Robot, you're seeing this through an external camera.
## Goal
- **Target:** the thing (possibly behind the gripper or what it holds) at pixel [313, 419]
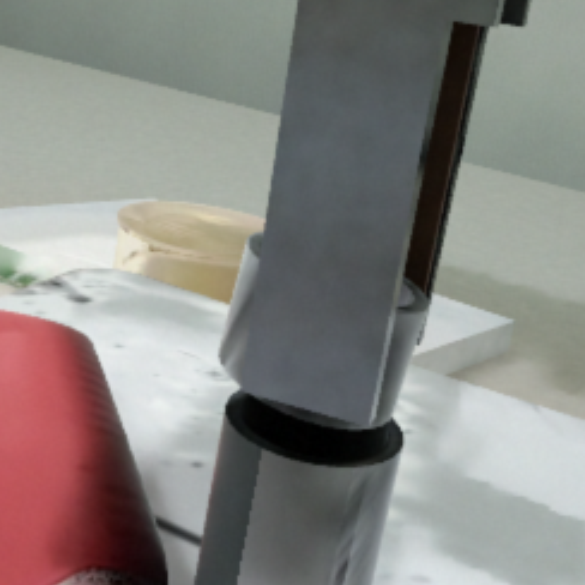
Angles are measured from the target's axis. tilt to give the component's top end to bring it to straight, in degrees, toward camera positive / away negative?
+2°
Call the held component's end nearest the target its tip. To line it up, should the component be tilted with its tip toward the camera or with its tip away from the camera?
Tilt it 2° with its tip away from the camera.
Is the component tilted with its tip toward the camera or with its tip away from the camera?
It's tilted 2° with its tip toward the camera.
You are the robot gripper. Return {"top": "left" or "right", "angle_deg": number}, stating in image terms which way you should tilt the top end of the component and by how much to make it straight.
{"top": "left", "angle_deg": 8}
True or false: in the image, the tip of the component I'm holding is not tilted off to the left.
False
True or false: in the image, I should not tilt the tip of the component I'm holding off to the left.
True
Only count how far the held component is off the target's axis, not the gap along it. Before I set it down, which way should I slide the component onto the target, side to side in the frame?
Right
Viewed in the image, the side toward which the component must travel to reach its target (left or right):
Right
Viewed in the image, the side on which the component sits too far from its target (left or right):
Left
